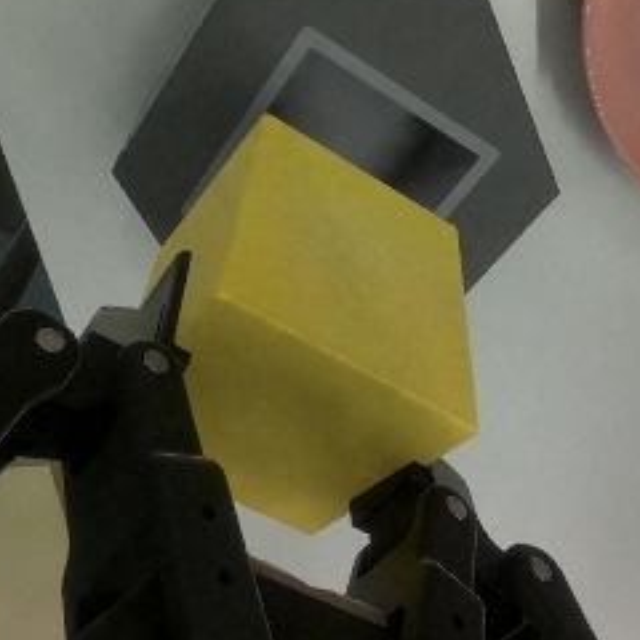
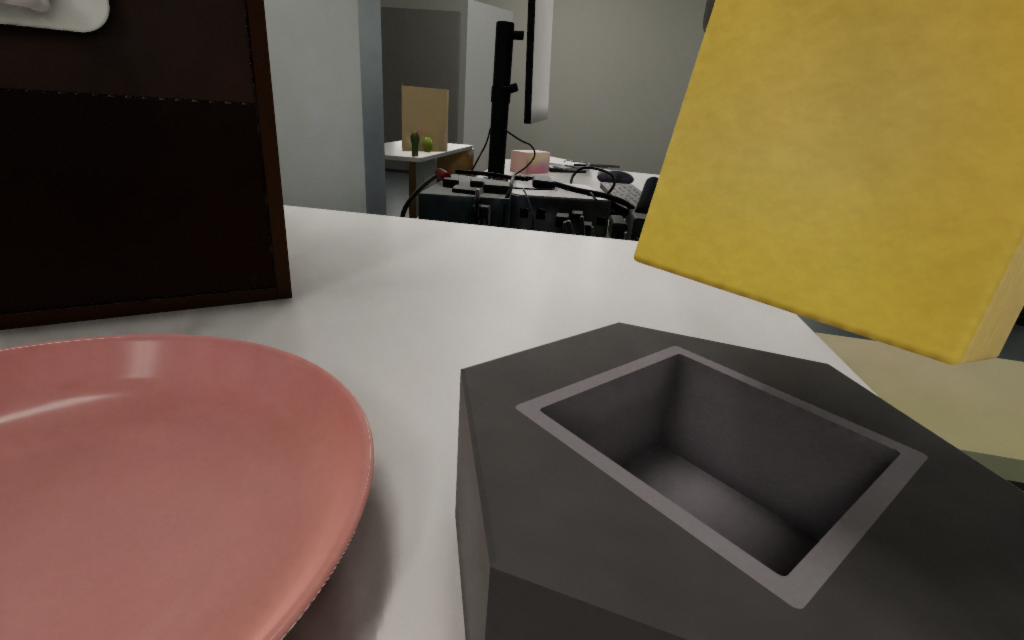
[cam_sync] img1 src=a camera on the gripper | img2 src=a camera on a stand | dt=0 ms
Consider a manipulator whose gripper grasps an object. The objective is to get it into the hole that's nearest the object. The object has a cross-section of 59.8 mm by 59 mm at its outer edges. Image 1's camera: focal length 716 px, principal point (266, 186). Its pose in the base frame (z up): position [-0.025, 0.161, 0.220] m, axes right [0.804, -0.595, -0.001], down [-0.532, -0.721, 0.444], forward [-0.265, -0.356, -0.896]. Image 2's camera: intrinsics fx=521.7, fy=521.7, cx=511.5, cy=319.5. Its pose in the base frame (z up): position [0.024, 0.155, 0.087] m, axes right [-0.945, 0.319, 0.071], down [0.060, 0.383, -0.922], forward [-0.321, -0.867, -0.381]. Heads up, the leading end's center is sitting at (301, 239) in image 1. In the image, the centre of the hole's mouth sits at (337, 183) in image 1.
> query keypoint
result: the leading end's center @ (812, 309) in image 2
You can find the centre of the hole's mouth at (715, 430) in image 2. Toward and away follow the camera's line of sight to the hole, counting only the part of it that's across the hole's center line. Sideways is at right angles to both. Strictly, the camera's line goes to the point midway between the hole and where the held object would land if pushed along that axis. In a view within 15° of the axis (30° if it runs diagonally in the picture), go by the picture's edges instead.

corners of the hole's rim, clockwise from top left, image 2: (537, 409), (679, 353), (901, 452), (784, 578)

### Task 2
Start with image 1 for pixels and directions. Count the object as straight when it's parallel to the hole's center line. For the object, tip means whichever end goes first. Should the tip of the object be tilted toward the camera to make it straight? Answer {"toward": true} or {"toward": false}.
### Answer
{"toward": false}

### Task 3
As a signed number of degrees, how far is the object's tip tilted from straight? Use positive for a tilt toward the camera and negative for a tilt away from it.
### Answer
+10°
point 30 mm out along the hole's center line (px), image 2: (743, 323)
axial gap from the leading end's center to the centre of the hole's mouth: 0.0360 m
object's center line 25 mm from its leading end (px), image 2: (858, 198)
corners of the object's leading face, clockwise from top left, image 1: (265, 109), (458, 226), (329, 340), (158, 250)

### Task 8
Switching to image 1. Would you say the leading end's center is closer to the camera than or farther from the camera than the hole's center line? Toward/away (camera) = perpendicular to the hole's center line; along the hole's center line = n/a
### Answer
closer

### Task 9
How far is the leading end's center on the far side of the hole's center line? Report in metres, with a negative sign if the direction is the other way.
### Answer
-0.0026
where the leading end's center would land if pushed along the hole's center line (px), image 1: (296, 181)

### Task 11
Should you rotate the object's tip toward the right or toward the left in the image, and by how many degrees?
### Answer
Toward the left, 9°

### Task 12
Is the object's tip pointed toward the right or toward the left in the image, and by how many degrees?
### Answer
Toward the right, 9°
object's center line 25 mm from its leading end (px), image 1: (291, 306)
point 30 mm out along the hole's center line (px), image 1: (346, 230)
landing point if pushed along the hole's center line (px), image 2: (770, 444)
